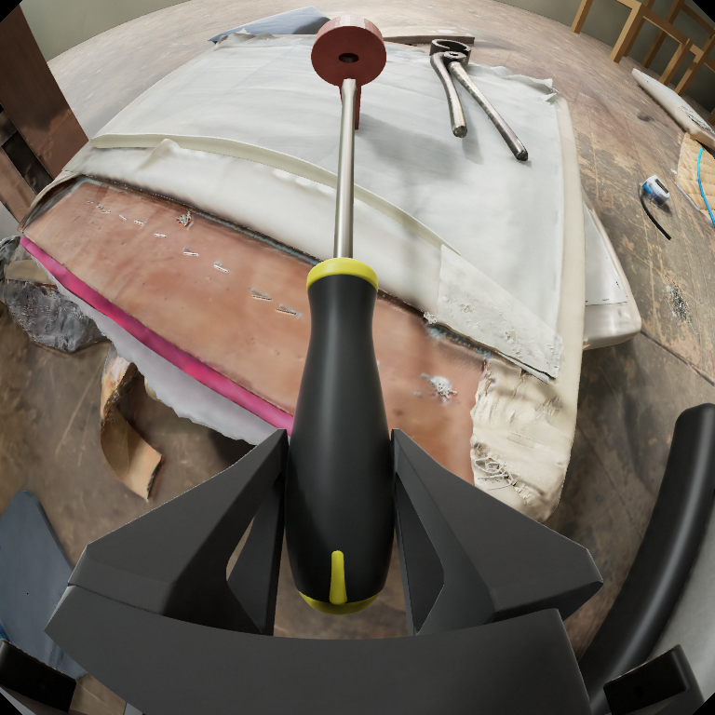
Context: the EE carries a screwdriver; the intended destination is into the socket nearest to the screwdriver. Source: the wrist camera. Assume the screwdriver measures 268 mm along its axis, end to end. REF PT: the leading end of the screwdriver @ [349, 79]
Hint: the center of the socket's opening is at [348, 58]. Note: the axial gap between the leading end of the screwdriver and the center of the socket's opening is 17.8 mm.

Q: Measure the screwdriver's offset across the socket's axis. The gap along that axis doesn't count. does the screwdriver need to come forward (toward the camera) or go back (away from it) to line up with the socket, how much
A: forward, 9.8 mm

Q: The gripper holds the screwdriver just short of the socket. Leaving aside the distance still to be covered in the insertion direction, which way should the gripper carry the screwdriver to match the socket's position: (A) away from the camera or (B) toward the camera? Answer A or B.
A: B

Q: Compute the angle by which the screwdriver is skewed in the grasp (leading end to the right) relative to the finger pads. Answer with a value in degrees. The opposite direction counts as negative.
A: 1

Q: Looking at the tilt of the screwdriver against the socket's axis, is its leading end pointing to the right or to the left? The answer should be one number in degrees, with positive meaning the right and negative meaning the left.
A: 0

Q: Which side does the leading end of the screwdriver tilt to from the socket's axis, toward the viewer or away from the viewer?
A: toward

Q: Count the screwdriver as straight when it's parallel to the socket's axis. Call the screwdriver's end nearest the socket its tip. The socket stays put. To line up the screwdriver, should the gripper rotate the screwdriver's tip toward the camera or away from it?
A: Rotate the tip 2° away from the camera.
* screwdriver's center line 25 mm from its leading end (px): [348, 96]
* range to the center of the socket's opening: 25.3 cm
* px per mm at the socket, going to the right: 1.5
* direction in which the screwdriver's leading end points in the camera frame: [0.00, -0.96, 0.28]
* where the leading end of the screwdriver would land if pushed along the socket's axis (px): [349, 70]
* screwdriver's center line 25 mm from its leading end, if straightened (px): [349, 95]
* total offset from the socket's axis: 9.9 mm
